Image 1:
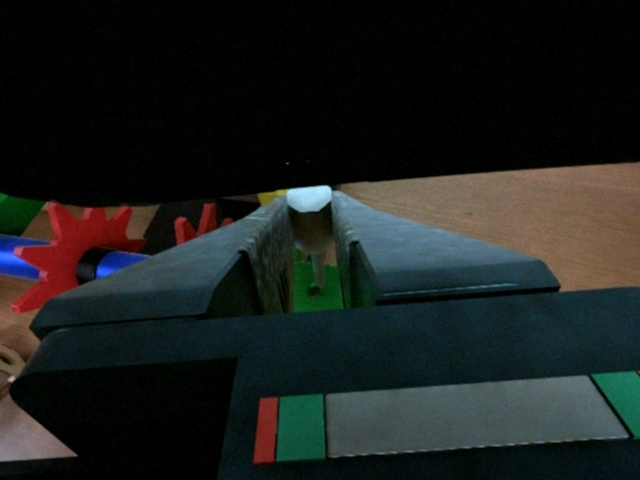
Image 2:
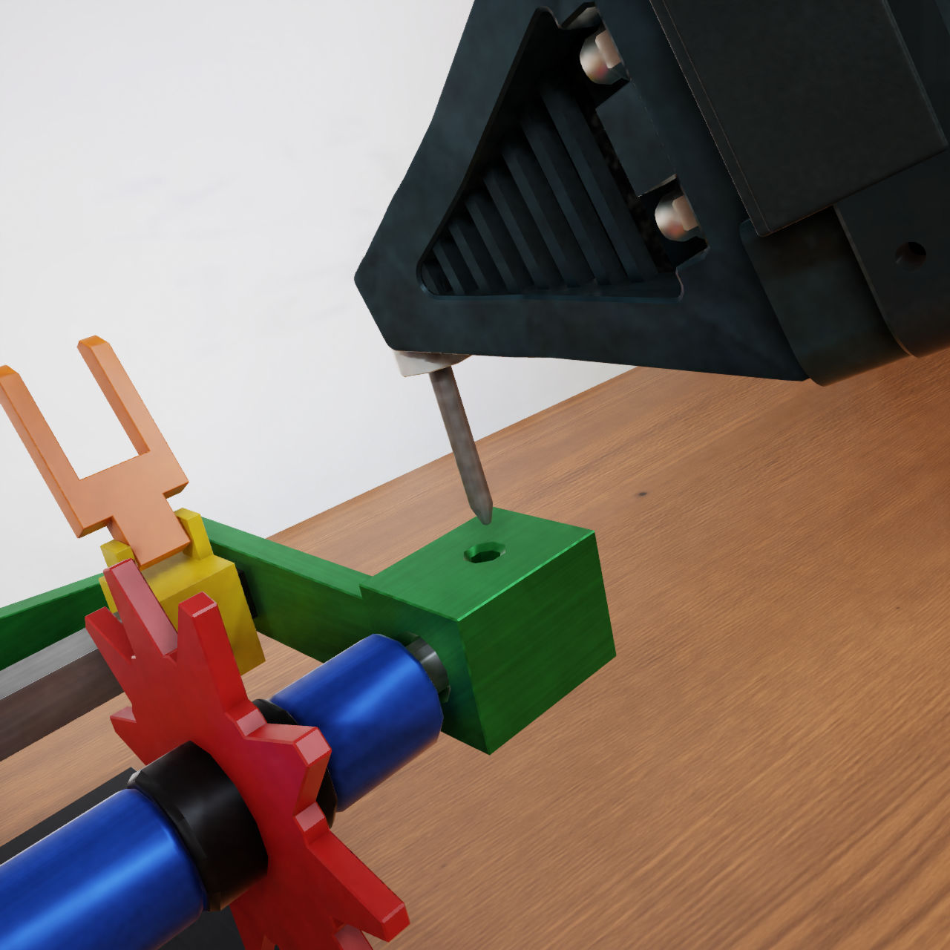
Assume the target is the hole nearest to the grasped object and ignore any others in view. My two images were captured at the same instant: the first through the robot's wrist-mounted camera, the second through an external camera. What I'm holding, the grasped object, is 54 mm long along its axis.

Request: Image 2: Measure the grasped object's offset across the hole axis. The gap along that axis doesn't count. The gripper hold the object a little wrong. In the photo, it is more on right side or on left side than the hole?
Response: Right side
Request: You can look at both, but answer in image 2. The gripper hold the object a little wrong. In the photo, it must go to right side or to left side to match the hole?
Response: Left side
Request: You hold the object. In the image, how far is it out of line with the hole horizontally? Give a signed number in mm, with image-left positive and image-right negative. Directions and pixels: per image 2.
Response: -2 mm
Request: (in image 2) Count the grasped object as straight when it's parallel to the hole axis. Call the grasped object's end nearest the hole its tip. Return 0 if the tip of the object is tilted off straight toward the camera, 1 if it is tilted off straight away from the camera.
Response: 0
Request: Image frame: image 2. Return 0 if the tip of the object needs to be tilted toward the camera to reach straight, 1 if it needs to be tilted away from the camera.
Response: 1
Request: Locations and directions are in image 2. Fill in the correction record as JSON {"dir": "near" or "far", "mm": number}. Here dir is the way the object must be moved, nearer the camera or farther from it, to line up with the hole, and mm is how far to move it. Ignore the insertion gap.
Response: {"dir": "near", "mm": 2}
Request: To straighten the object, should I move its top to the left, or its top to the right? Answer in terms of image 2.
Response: Top to the right
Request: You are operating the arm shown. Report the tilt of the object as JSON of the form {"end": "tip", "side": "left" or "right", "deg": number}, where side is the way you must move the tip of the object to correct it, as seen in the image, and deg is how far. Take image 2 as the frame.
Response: {"end": "tip", "side": "left", "deg": 4.6}
